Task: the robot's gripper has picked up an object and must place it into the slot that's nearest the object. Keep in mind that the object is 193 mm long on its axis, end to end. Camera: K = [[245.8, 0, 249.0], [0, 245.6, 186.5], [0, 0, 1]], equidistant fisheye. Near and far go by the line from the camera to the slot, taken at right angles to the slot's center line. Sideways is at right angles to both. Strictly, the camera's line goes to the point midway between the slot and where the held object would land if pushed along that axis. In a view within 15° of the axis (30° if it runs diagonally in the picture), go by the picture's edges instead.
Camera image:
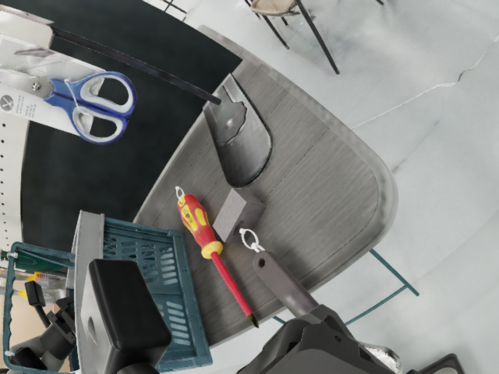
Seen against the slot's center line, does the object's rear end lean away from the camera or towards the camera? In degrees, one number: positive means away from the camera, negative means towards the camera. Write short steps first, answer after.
Leading end at (240, 229)
50 mm back along its center line: (270, 262)
If it were straight, that would be at (269, 262)
The difference has a component of 0.4 px towards the camera
At about 0.6 px/mm, that's 0.4 / 0.6 = 0.7 mm
Its rear end leans asin(0.7 / 50) = 1° that way, so its leading end points away from the camera
So: -1
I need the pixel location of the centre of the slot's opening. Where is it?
(238, 228)
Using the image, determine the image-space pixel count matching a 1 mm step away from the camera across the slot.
0.7
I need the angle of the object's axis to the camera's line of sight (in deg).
48
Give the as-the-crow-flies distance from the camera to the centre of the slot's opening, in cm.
23.8 cm
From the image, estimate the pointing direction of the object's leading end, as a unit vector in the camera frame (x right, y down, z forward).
[-0.51, -0.44, 0.74]
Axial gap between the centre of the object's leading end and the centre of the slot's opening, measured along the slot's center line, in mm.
1.3 mm
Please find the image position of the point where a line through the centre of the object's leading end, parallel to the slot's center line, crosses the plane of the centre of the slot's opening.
(240, 228)
